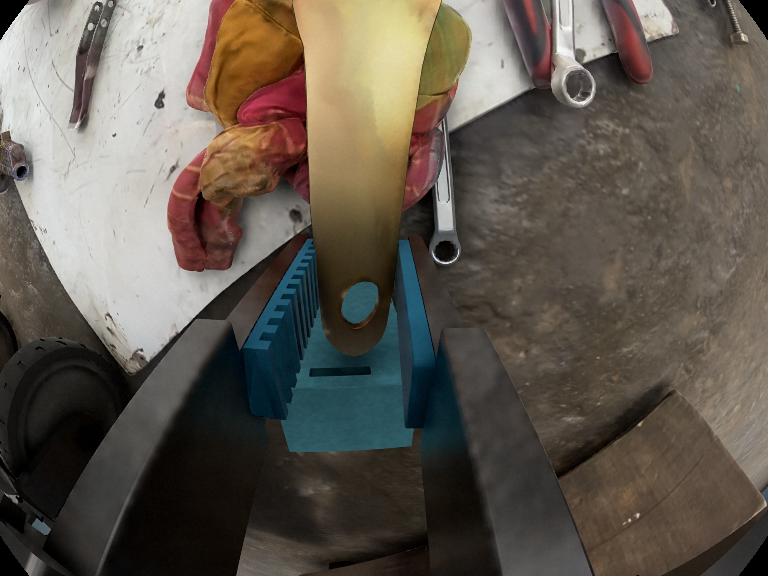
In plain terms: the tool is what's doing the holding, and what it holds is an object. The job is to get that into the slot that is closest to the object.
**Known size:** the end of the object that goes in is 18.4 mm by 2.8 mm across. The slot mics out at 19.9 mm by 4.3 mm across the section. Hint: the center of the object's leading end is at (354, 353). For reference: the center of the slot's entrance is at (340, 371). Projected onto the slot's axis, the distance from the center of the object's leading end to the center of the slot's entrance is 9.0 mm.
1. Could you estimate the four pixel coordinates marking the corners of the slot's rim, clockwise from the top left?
(309, 368), (370, 366), (371, 374), (309, 376)

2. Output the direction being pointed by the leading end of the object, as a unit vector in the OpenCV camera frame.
[-0.04, 0.90, 0.44]

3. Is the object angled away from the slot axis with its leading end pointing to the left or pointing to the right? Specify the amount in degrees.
1° left

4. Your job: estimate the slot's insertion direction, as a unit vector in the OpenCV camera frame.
[-0.03, 0.91, 0.41]

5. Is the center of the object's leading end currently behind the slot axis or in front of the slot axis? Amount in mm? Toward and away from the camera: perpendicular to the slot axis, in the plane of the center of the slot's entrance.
2.7 mm in front

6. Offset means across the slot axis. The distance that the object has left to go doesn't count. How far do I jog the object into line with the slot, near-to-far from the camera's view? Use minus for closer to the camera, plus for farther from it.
+2.7 mm

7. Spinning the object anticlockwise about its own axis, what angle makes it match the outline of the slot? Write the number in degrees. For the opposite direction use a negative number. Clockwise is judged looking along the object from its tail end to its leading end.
-2

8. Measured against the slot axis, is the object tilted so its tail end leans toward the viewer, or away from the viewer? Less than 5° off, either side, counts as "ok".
ok

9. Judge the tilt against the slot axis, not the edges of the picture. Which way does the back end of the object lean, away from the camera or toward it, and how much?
Toward the camera, 2 degrees.

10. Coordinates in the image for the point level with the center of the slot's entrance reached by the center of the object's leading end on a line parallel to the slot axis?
(355, 376)

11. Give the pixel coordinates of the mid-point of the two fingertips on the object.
(358, 264)

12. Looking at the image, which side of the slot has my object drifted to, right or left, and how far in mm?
Right, 4.8 mm

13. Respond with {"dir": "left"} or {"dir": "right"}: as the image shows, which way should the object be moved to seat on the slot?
{"dir": "left"}

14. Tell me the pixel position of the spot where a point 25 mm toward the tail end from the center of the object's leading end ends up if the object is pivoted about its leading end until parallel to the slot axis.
(352, 276)
